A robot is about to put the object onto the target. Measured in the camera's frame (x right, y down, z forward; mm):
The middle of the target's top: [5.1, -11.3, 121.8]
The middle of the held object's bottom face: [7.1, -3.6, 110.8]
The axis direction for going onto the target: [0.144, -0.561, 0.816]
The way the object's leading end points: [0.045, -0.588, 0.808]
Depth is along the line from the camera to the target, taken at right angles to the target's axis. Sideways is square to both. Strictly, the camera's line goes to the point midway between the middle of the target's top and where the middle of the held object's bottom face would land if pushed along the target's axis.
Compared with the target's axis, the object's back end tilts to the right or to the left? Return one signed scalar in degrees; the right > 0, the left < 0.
6
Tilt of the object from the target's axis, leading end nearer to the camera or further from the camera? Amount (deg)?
1° nearer
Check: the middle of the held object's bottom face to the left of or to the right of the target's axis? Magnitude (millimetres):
4 mm right
